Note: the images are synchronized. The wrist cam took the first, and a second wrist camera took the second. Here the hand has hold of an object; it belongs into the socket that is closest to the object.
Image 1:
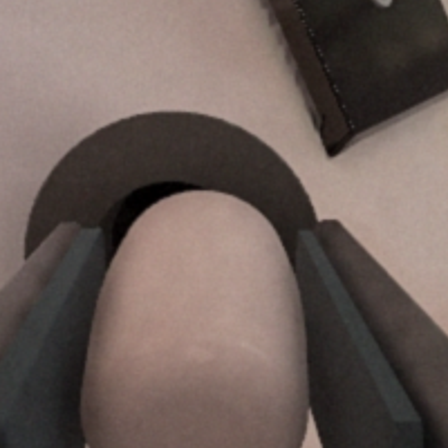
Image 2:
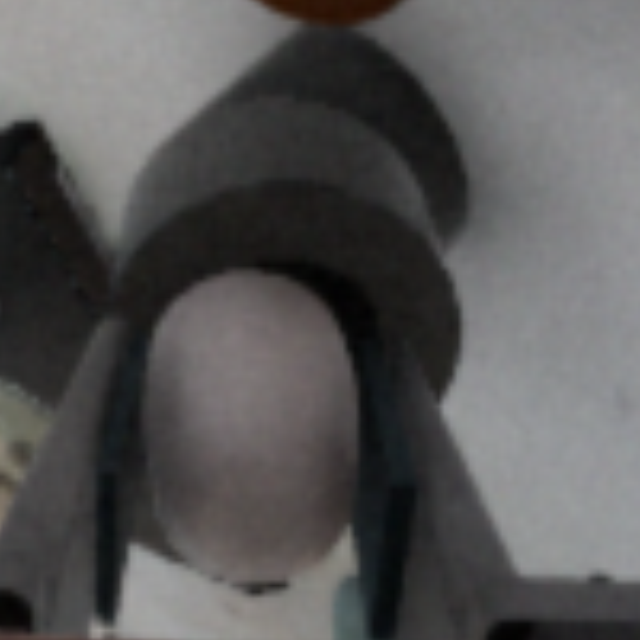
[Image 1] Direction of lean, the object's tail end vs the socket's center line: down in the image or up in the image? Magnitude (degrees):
Down, 8 deg

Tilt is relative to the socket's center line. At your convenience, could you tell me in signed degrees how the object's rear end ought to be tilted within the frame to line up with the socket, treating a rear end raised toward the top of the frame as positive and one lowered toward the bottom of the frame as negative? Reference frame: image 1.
+8°

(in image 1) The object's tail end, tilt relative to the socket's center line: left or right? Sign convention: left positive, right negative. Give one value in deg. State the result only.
0

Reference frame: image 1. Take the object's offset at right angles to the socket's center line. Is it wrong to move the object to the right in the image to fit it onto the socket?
Yes

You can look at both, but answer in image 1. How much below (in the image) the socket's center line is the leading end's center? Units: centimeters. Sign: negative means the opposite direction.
0.01
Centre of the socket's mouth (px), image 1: (172, 264)
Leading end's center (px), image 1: (202, 271)
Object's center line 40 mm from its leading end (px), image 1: (193, 417)
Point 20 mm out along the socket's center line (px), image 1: (161, 297)
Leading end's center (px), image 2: (247, 361)
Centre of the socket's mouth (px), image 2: (283, 348)
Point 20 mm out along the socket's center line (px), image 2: (289, 424)
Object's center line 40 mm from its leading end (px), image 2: (255, 500)
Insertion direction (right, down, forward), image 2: [0.04, -0.61, 0.79]
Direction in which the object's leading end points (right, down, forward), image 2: [0.04, -0.49, 0.87]
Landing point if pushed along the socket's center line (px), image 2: (247, 346)
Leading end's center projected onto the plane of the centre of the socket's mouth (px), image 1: (202, 265)
